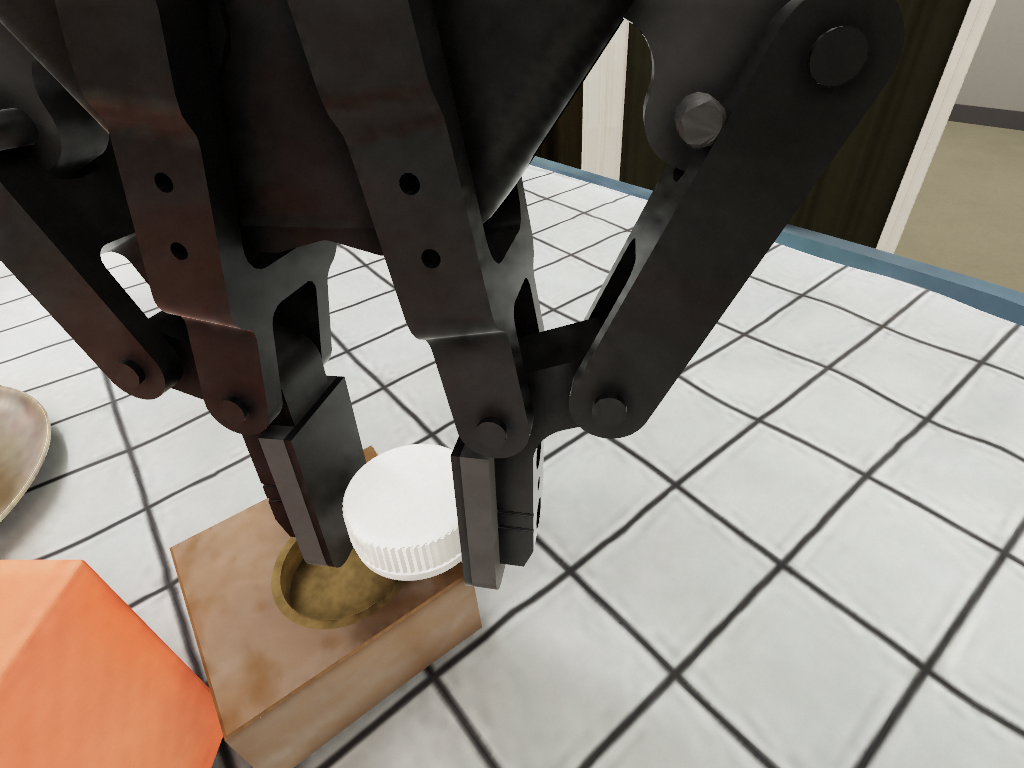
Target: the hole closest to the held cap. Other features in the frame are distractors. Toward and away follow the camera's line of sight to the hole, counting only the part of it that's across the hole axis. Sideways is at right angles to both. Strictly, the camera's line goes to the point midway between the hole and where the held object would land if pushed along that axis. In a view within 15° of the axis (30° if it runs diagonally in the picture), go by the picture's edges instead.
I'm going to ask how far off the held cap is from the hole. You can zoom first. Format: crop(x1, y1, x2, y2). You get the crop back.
crop(180, 210, 710, 740)
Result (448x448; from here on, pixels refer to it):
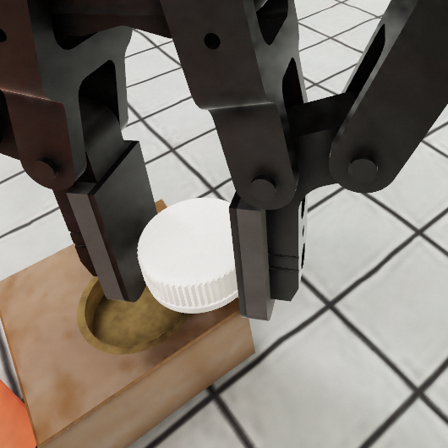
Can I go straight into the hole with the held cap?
Not yet. Move the held cap 18.6 mm to the left and 10.4 mm away from the viewer. Then slide it straight in.
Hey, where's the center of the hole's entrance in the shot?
(139, 295)
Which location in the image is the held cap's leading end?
(202, 265)
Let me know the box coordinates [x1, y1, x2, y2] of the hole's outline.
[85, 253, 191, 346]
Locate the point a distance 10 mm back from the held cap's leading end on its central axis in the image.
(196, 240)
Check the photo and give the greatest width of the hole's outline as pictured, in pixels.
114
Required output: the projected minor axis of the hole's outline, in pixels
84
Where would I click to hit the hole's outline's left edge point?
(85, 318)
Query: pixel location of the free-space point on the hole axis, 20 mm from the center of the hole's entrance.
(120, 253)
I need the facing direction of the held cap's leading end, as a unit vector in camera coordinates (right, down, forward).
[0.05, 0.79, 0.61]
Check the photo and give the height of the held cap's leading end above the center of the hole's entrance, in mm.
14.8
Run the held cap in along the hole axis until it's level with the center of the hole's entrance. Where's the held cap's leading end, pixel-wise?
(210, 296)
